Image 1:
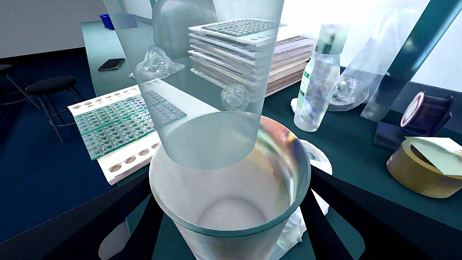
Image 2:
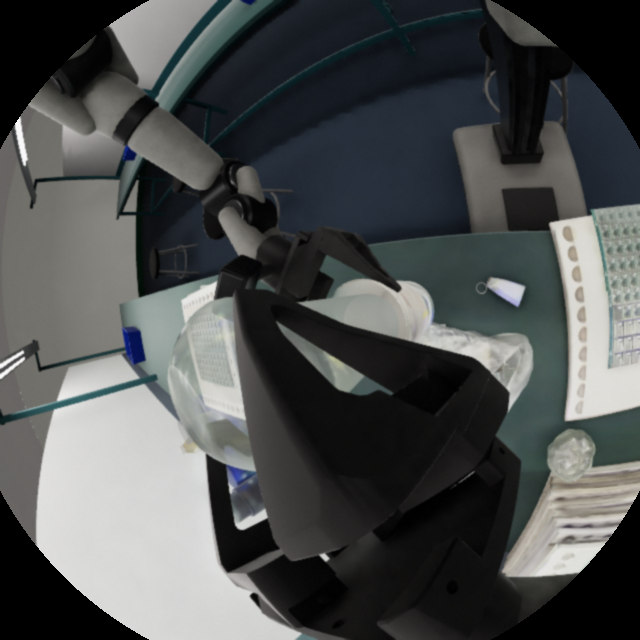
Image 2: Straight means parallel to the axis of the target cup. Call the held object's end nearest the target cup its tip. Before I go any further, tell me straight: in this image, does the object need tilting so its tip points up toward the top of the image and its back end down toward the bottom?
No
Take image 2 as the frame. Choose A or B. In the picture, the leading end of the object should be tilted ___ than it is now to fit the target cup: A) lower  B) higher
A
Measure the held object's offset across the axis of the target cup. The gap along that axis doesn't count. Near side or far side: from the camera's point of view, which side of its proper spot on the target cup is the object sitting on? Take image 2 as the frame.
Near side
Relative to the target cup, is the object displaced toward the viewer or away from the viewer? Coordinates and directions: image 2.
Toward the viewer
